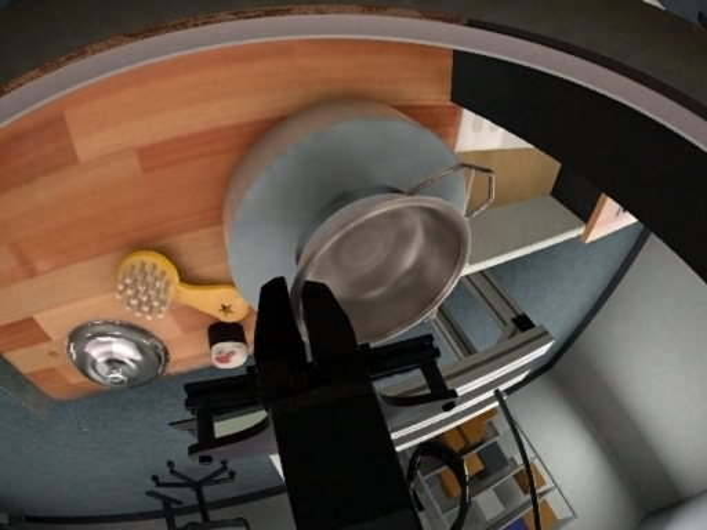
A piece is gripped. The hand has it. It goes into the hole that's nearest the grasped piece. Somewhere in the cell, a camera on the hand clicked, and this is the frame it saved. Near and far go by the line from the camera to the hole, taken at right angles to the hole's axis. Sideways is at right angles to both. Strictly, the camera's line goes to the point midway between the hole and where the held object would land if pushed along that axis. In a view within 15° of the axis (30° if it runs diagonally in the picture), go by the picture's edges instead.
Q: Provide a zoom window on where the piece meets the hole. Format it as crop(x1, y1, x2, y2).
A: crop(240, 80, 490, 330)
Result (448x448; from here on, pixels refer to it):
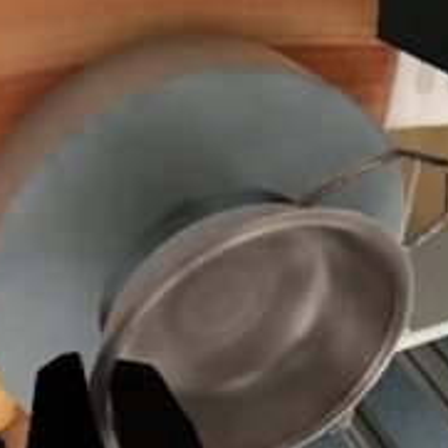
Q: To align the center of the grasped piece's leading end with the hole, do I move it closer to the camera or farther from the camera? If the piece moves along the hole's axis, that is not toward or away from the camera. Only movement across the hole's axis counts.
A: farther
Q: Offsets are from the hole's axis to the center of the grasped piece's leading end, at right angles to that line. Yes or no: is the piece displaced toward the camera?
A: Yes
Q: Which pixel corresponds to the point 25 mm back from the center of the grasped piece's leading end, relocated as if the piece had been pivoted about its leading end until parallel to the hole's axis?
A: [256, 359]
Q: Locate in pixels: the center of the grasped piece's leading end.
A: [219, 301]
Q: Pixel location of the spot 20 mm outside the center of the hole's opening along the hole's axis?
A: [242, 335]
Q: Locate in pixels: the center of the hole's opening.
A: [216, 294]
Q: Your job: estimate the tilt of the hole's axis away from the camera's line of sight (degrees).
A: 46°
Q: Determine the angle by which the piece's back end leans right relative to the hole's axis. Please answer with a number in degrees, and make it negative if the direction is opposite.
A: 1
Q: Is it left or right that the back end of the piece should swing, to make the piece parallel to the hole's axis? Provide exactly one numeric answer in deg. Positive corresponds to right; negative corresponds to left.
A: -1
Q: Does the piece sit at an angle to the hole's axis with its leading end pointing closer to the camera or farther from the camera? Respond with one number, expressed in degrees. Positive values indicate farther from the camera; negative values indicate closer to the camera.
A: 0
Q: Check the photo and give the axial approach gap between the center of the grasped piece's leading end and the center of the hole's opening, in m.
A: 0.0139 m
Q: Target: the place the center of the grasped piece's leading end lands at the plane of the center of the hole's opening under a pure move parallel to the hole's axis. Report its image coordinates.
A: [201, 273]
